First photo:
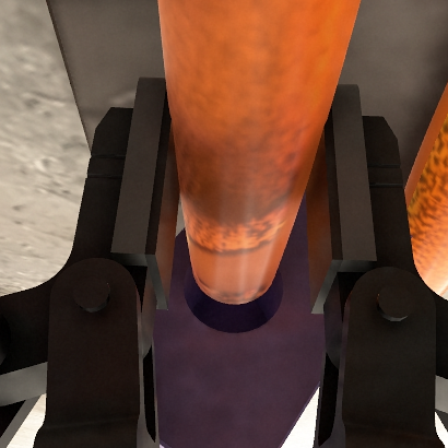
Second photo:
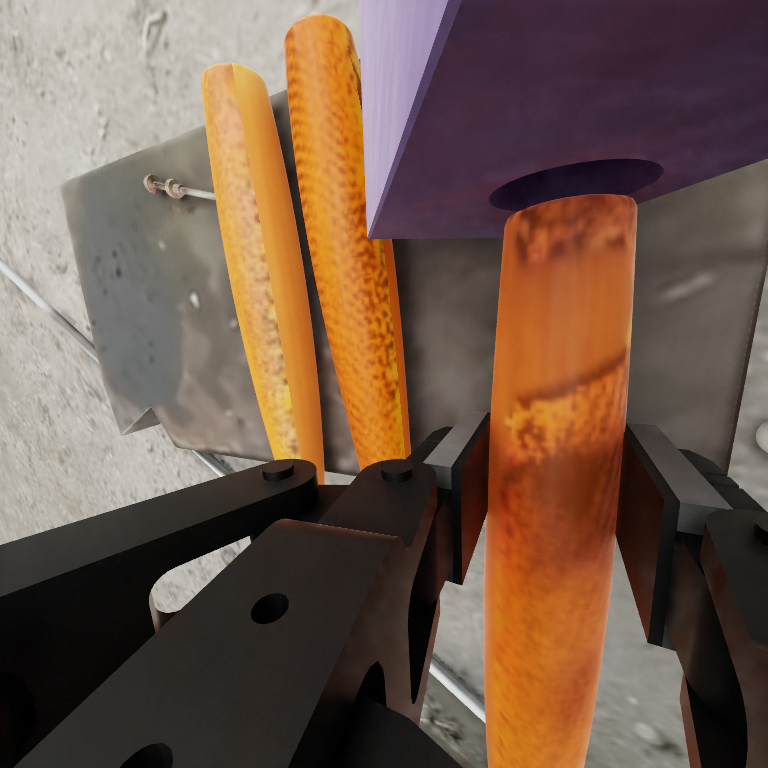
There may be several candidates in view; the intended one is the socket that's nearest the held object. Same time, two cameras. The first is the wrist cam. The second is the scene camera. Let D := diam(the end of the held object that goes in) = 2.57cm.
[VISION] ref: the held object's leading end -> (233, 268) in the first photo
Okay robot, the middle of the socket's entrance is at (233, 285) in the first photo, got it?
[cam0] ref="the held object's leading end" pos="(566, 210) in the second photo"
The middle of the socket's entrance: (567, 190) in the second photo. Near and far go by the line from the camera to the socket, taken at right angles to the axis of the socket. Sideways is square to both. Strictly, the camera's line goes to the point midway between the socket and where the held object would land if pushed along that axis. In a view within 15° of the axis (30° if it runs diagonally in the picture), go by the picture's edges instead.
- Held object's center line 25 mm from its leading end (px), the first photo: (238, 221)
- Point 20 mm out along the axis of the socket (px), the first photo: (238, 251)
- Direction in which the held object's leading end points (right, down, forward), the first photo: [-0.04, 0.45, 0.89]
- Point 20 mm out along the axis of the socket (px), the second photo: (557, 302)
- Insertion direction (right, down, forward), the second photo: [-0.03, -0.97, -0.22]
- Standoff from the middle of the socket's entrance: 2 mm
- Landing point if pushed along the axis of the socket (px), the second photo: (567, 196)
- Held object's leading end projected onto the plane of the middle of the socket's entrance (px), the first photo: (233, 272)
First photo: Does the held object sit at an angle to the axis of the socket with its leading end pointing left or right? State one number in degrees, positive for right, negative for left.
1
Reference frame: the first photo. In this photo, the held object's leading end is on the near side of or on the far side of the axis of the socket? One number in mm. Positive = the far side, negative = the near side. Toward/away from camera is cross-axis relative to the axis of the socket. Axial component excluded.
4
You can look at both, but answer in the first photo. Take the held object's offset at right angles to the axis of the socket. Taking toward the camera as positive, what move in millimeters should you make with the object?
4 mm
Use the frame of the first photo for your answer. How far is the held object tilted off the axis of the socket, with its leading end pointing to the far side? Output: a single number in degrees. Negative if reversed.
0
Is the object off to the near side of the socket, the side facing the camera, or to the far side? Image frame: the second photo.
far
